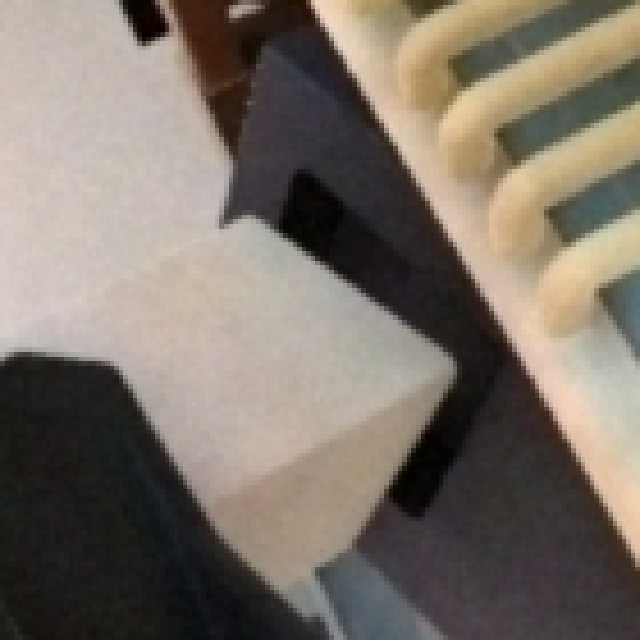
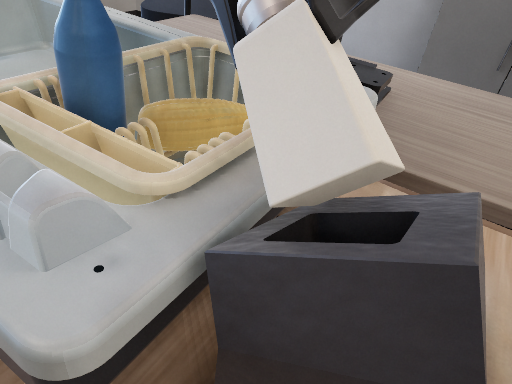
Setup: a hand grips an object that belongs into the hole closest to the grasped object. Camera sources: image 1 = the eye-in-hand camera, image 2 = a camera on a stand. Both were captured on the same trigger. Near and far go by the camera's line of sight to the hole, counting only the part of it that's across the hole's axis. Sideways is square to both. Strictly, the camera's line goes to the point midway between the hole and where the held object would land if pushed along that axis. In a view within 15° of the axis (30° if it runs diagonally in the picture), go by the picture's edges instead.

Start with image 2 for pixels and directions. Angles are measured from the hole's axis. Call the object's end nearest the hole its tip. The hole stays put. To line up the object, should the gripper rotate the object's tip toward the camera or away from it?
Rotate the tip 14° away from the camera.
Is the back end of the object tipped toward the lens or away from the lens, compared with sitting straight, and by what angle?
Away from the lens, 14°
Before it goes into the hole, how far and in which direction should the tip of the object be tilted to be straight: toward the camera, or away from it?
14° away from the camera
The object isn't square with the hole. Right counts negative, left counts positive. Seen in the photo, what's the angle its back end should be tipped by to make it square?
-14°
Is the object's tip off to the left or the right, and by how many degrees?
The right, 14°
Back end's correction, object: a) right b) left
a
